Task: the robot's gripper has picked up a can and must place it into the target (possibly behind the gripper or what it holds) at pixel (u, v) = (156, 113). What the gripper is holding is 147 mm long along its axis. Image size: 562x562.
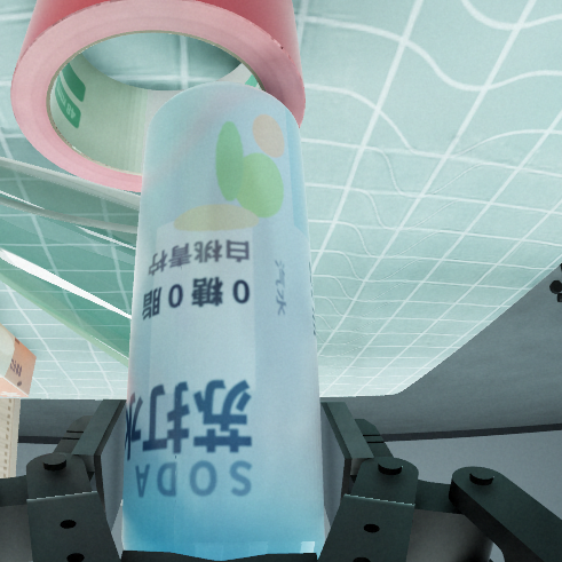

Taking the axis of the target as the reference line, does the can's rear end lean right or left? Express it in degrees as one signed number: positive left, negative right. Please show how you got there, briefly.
Leading end at [223, 124]
50 mm back along its center line: [223, 249]
If it were straight, that would be at [224, 251]
The difference has a component of 1.6 px left
At about 3.34 px/mm, that's 1.6 / 3.34 = 0.5 mm
Its rear end leans asin(0.5 / 50) = 1° that way, so its leading end points right
Answer: 1
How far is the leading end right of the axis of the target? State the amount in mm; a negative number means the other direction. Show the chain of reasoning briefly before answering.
Leading end at [223, 124], target at [156, 113]
Gap along the axis ≈ 2.5 mm
Pushed straight in, it lands at [223, 118]
Its miss has a component of 66.9 px right
Scale that way ≈ 2.92 px/mm
Offset = 66.9 / 2.92 = 22.9 mm
Answer: 22.9
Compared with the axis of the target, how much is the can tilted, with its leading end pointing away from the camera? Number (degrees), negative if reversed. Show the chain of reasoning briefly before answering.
If it were straight, the can would be seen about 49° from end-on
It's seen about 48° from end-on
Its rear end leans 49 - 48 = 1° closer to the camera, so its leading end points farther from the camera
Answer: 1
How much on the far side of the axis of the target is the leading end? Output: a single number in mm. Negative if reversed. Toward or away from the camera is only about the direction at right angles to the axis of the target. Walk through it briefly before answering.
Leading end at [223, 124], target at [156, 113]
Gap along the axis ≈ 2.5 mm
Pushed straight in, it lands at [223, 118]
Its miss has a component of 3.1 px farther from the camera
Scale that way ≈ 1.88 px/mm
Offset = 3.1 / 1.88 = 1.6 mm
Answer: 1.6
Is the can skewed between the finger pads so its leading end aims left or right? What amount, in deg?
1° left
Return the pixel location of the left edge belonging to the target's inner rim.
[50, 115]
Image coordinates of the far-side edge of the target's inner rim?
[159, 175]
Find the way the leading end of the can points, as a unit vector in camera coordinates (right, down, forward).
[0.00, -0.94, 0.35]
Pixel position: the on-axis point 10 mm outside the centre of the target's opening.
[154, 135]
